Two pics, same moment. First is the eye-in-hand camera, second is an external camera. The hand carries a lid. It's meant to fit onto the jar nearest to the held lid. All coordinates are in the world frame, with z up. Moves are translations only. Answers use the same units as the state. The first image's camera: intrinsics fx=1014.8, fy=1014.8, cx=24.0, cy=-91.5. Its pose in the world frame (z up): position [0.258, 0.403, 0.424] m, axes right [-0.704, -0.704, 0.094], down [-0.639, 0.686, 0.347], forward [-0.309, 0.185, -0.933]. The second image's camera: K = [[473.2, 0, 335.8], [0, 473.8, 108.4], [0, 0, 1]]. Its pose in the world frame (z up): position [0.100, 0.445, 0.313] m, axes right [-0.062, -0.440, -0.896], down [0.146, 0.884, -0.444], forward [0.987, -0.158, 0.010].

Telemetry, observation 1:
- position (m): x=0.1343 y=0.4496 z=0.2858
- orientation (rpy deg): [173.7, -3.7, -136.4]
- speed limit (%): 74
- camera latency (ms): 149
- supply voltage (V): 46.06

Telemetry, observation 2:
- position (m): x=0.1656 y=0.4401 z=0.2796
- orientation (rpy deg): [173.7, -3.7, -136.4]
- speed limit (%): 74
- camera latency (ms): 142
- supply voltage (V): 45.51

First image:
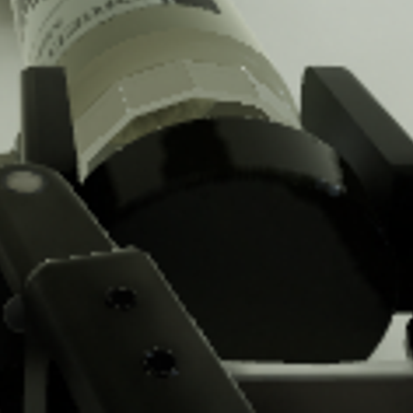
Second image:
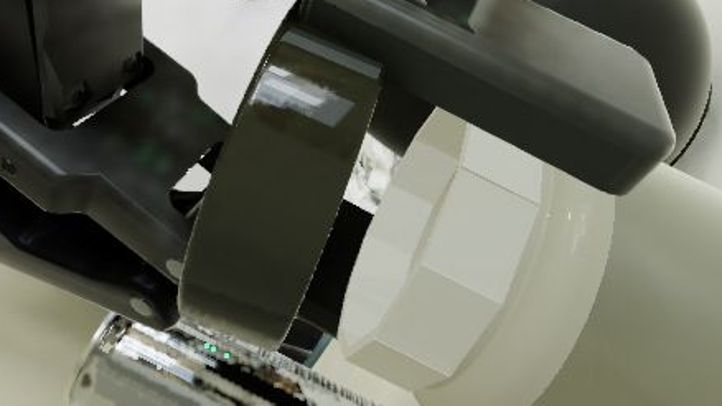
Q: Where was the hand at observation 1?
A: x=0.1343 y=0.4496 z=0.2858
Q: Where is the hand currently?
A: x=0.1656 y=0.4401 z=0.2796
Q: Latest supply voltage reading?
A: 45.51 V
